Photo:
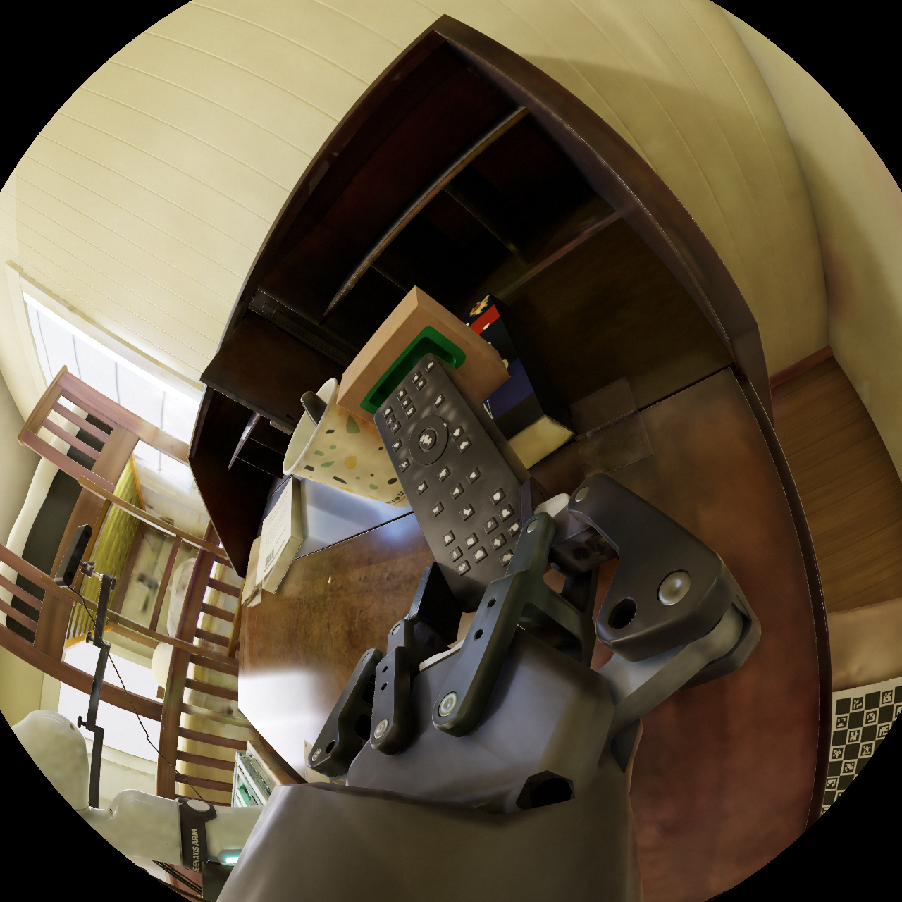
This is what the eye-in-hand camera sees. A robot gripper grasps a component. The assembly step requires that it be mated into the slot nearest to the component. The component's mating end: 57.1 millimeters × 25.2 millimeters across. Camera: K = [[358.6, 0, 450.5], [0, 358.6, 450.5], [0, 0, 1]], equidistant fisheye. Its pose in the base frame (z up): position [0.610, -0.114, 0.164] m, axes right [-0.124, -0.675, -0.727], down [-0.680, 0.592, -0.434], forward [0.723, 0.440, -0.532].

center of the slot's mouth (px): [411, 380]

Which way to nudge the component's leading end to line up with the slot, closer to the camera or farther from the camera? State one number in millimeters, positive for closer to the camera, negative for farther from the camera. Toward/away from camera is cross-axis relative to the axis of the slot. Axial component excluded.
0.0
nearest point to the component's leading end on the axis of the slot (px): [412, 389]

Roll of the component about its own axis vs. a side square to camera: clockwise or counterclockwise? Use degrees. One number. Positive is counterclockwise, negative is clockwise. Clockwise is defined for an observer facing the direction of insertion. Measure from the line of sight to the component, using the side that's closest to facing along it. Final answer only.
26
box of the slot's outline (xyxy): [366, 335, 459, 420]
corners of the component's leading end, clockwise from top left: [426, 351], [451, 366], [399, 423], [373, 413]

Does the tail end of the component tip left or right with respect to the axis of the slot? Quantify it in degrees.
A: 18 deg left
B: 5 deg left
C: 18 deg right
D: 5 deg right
C

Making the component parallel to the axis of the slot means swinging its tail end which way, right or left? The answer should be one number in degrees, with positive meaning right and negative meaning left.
-18

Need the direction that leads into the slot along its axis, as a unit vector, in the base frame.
[1.00, 0.00, 0.00]

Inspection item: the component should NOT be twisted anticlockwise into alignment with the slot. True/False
False

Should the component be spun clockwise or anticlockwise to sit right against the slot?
anticlockwise
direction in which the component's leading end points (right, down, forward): [-0.42, -0.73, 0.55]
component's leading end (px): [411, 389]
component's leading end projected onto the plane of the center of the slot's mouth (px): [411, 380]

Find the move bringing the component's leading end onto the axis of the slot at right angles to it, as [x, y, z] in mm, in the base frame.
[0.0, -0.1, -0.1]

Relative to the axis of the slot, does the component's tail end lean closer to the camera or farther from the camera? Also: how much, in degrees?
9 deg farther

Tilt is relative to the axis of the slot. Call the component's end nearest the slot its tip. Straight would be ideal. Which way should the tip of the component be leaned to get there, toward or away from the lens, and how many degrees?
Away from the lens, 9°
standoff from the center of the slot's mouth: 10.5 mm
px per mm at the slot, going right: 1.5
